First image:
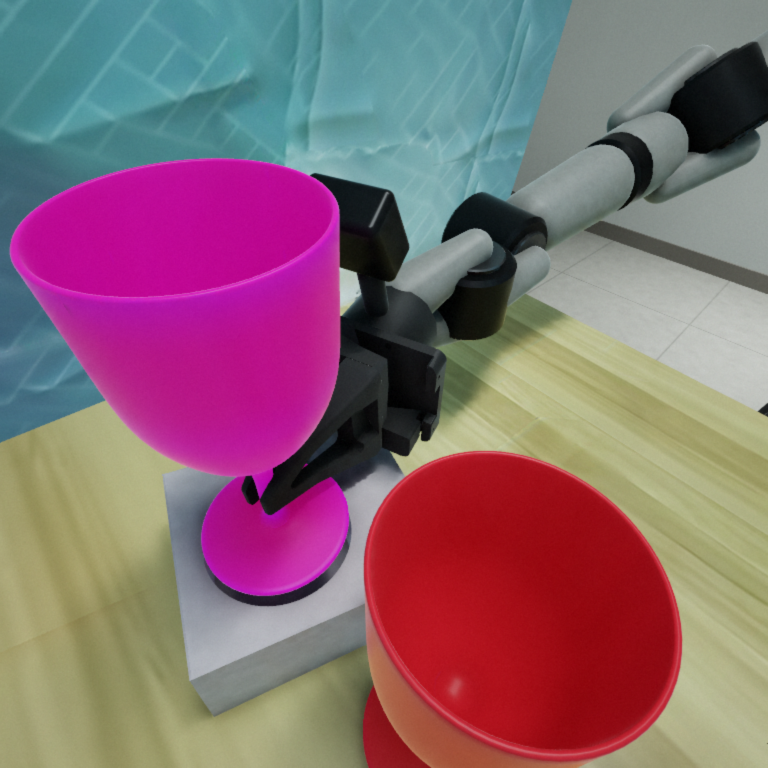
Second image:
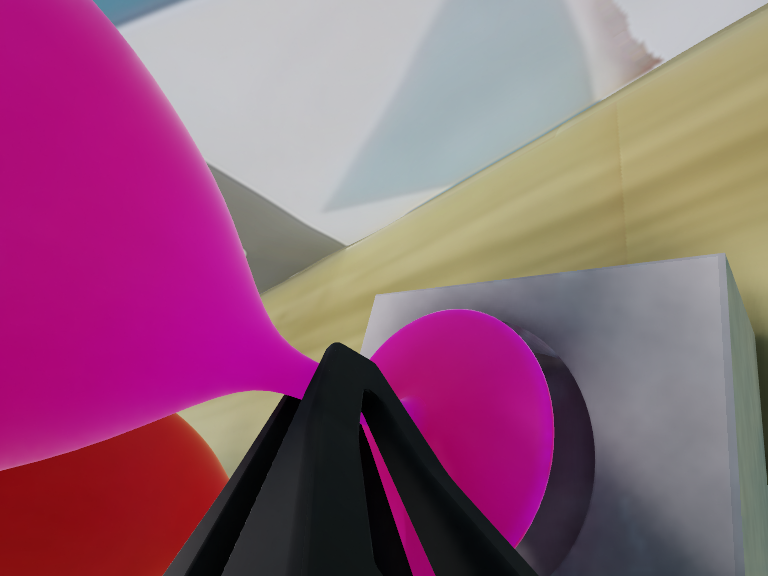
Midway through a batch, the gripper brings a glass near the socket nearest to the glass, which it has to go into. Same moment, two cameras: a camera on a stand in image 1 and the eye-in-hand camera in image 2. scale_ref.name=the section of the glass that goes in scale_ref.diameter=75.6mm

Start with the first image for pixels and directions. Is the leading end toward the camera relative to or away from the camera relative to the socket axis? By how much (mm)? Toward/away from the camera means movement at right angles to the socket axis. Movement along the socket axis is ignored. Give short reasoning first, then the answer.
The first image: leading end at (277, 522), socket at (278, 532)
The second image: leading end at (425, 431), socket at (454, 441)
Let g be the gap along the axis, d the offset away from the first image's camera, and s the offset to the right in the first image
s ≈ 0.0 mm
In the first image it looks 5.2 mm out along the axis: 0.53 g + 0.85 d = 5.2
In the second image it looks 8.4 mm out along the axis: 0.58 g - 0.82 d = 8.4
Solving: g = 12.3 mm, d = -1.5 mm
Final answer: toward, 1.5 mm

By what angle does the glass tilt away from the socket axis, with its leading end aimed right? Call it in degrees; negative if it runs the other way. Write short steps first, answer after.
Leading end at (277, 522)
50 mm back along its center line: (261, 467)
If it were straight, that would be at (266, 461)
The difference has a component of 5.8 px left
At about 2.3 px/mm, that's 5.8 / 2.3 = 2.5 mm
Its back end leans asin(2.5 / 50) = 3° that way, so its leading end points right
Final answer: 3

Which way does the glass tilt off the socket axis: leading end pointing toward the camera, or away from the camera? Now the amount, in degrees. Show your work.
Leading end at (277, 522)
50 mm back along its center line: (261, 467)
If it were straight, that would be at (266, 461)
The difference has a component of 4.5 px toward the camera
At about 1.7 px/mm, that's 4.5 / 1.7 = 2.6 mm
Its back end leans asin(2.6 / 50) = 3° that way, so its leading end points away from the camera
Final answer: away, 3°
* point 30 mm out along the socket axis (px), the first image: (273, 500)
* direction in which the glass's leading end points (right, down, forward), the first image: [-0.02, 0.71, 0.70]
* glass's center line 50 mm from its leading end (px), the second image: (280, 368)
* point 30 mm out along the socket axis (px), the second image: (387, 418)
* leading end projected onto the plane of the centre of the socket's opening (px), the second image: (450, 440)
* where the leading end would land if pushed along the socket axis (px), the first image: (279, 534)

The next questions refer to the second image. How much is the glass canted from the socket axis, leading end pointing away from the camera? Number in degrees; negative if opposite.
-3

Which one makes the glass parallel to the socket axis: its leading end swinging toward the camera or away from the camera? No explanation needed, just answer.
away
